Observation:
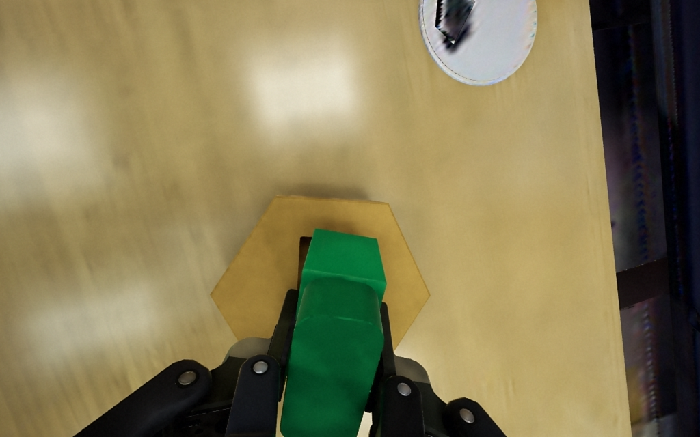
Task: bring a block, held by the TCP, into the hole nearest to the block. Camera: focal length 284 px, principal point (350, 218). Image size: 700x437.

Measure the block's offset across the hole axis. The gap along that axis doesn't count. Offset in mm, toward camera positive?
8 mm
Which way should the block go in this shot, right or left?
It should go left.
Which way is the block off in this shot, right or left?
It's off to the right.
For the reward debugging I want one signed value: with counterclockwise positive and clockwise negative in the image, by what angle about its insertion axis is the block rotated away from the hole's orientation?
-5°
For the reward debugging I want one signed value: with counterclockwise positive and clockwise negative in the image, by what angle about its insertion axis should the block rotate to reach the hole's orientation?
5°
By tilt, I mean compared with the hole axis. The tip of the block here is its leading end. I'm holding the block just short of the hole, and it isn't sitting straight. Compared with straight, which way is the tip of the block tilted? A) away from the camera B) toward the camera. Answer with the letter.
B
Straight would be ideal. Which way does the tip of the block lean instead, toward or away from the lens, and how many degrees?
Toward the lens, 12°
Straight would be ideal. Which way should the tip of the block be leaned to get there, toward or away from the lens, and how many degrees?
Away from the lens, 12°
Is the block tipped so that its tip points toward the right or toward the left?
Its tip points toward the right.
